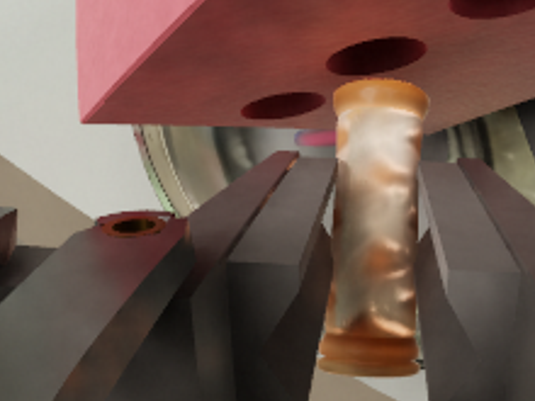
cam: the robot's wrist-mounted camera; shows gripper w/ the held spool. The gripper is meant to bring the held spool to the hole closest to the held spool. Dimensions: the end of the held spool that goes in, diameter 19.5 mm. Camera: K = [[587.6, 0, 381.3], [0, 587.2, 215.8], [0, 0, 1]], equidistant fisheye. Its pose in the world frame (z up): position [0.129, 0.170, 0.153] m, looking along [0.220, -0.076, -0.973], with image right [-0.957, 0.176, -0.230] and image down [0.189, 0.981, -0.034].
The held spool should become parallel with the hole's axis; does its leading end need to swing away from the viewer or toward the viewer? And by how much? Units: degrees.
5° toward

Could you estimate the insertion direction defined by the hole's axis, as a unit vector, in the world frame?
[0.00, -1.00, 0.00]

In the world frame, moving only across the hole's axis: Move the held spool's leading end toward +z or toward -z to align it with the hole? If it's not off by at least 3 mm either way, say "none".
+z

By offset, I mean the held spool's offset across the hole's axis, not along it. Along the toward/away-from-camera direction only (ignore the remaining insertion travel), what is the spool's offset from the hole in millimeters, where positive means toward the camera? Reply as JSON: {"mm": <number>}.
{"mm": -6.5}

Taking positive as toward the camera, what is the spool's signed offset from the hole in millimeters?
-6.5 mm

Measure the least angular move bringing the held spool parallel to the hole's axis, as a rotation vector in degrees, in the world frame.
[-7, 0, 11]

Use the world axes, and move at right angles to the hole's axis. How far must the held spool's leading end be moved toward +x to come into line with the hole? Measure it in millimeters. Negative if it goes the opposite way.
-1.6

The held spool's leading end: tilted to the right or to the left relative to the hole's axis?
Right

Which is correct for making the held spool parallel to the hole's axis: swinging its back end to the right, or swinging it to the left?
Right

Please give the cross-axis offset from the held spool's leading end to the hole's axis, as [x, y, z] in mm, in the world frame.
[-1.6, 0.0, 6.3]
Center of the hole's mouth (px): (376,57)
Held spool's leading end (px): (381,95)
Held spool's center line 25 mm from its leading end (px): (375,216)
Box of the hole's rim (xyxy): [325, 37, 427, 75]
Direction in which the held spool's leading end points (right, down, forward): [0.05, -0.99, 0.15]
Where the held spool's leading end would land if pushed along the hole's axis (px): (376,68)
